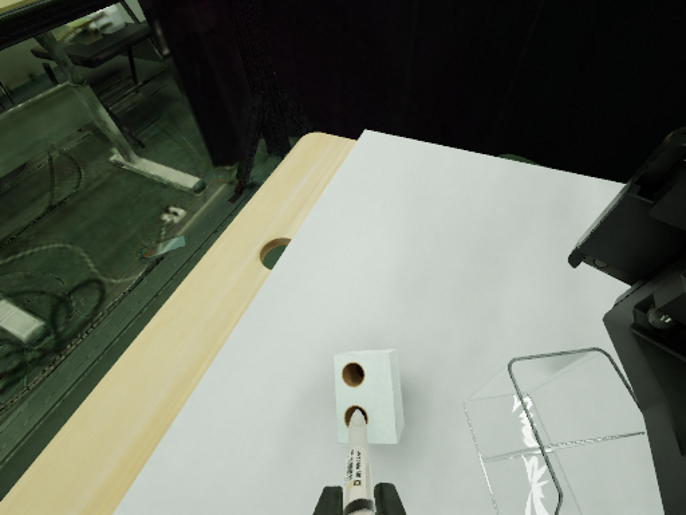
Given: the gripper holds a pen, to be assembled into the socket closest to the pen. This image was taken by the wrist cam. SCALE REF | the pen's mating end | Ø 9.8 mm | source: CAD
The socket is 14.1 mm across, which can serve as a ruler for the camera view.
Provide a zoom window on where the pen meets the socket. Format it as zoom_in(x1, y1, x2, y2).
zoom_in(300, 350, 440, 490)
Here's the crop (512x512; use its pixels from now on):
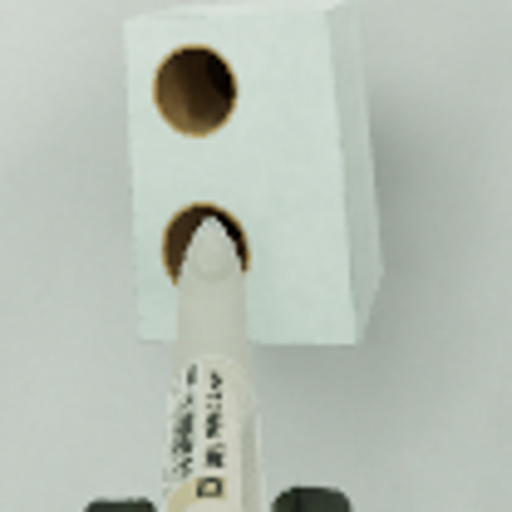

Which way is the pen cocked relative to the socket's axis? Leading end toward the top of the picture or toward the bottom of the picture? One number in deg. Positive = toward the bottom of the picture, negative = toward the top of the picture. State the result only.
-7

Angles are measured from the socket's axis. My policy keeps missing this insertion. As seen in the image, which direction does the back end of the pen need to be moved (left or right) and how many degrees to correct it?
Left, 13 degrees

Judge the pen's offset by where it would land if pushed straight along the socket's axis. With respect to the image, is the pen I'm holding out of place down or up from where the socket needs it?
up

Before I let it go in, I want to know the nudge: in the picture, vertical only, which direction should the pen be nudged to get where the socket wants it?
Down
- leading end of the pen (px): (211, 228)
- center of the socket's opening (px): (205, 251)
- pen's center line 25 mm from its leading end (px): (212, 291)
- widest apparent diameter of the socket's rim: 92 px
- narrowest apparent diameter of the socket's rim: 80 px
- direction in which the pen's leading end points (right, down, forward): [0.04, 0.11, 0.99]
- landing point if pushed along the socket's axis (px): (215, 224)
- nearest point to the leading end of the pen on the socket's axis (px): (201, 255)
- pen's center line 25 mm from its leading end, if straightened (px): (173, 269)
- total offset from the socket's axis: 4.6 mm
